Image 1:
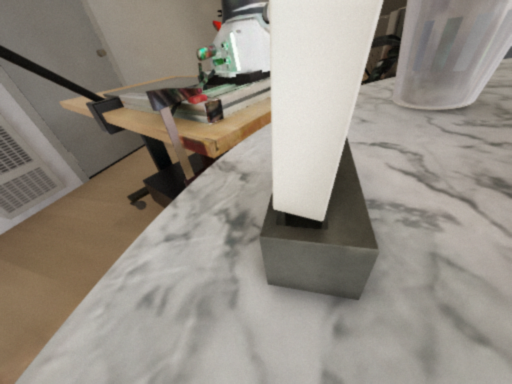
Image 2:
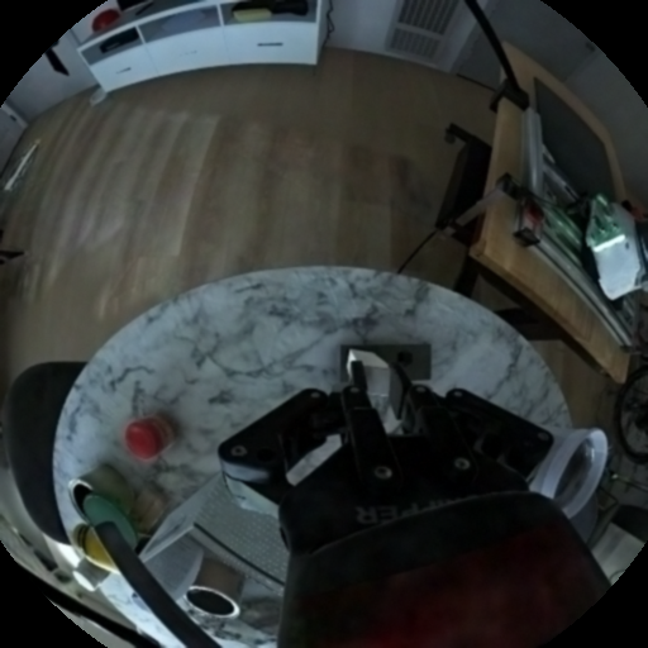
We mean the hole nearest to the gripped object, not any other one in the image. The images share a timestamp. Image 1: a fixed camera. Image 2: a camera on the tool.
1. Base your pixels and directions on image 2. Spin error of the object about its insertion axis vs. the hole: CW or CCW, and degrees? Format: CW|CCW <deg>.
CW 9

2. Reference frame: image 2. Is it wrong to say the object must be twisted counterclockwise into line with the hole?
No

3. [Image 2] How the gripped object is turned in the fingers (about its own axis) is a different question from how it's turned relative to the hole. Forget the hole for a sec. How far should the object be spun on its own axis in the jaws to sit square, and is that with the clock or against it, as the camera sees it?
7 degrees against the clock

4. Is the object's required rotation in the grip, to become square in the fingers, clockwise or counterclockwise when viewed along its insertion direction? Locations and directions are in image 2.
Counterclockwise

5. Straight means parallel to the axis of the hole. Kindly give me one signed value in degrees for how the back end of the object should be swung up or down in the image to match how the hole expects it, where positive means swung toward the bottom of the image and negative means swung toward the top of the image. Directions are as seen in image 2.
-5°

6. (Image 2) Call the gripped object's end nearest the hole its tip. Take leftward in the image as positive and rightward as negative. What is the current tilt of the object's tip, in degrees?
-6°
